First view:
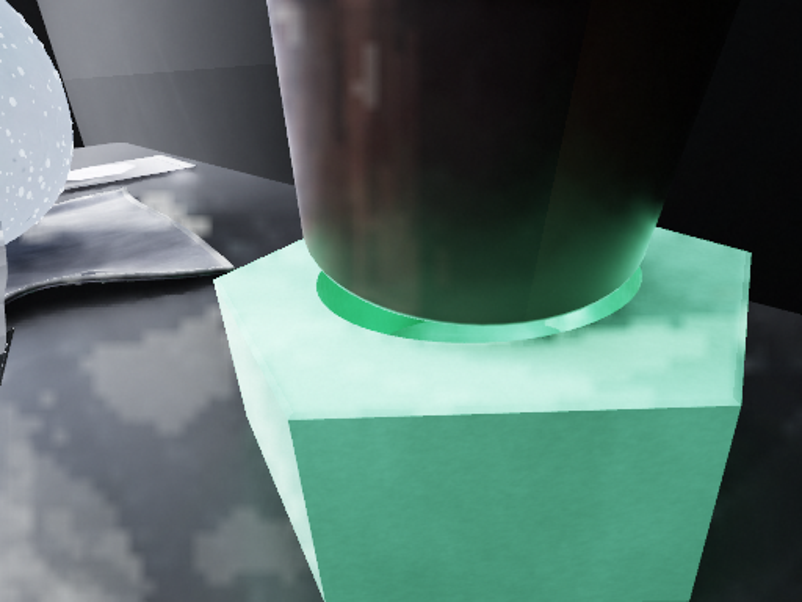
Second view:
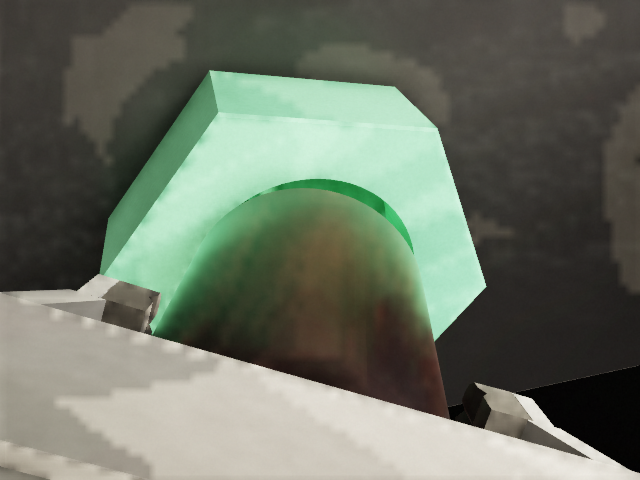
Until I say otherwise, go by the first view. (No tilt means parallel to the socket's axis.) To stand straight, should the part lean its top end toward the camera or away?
away
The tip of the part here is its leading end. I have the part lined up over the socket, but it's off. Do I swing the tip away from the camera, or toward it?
Toward the camera.
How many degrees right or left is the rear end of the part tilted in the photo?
5° right.
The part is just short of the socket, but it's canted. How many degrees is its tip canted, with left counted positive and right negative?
+5°
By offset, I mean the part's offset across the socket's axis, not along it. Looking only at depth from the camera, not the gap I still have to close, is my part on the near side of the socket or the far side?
It's on the near side.
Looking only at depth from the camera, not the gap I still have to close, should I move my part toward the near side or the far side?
Toward the far side.
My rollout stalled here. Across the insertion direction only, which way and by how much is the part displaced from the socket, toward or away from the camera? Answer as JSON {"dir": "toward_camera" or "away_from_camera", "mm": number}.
{"dir": "toward_camera", "mm": 5.3}
